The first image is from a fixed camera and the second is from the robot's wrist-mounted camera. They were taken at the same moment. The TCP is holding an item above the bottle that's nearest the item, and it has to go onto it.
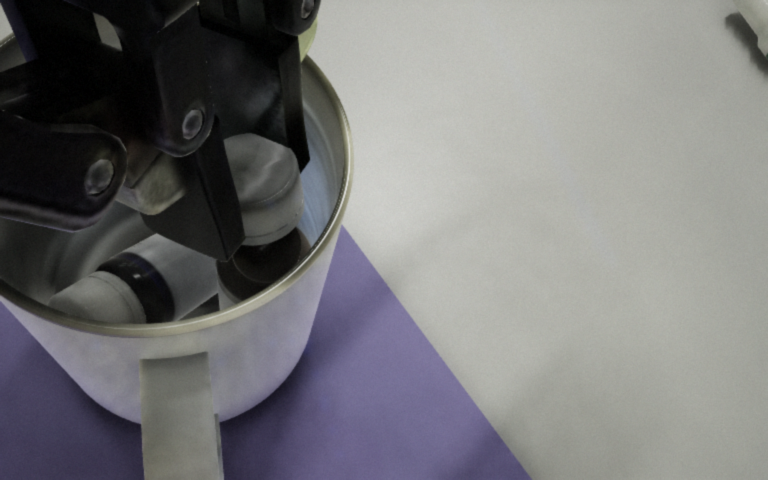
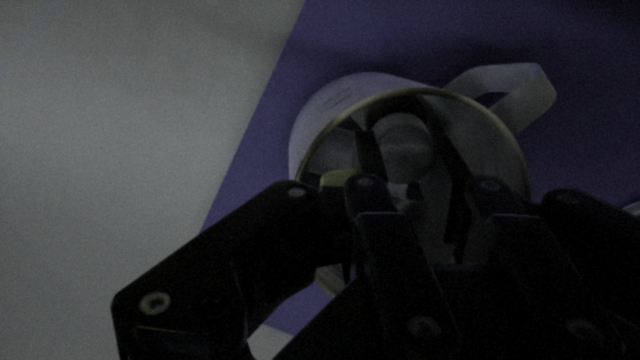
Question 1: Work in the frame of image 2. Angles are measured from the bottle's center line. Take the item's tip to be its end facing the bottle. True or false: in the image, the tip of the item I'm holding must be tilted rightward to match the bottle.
False

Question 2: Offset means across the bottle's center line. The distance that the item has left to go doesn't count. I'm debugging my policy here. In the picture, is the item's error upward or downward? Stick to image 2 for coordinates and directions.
Downward

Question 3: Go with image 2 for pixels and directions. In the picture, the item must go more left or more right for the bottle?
More right

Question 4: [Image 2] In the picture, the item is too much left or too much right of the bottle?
Too much left

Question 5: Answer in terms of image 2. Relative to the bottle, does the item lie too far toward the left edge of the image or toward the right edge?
It lies too far toward the left edge.

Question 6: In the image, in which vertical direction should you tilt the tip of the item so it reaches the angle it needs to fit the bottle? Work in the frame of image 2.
Down

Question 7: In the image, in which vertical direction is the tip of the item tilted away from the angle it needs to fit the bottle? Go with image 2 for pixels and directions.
Up
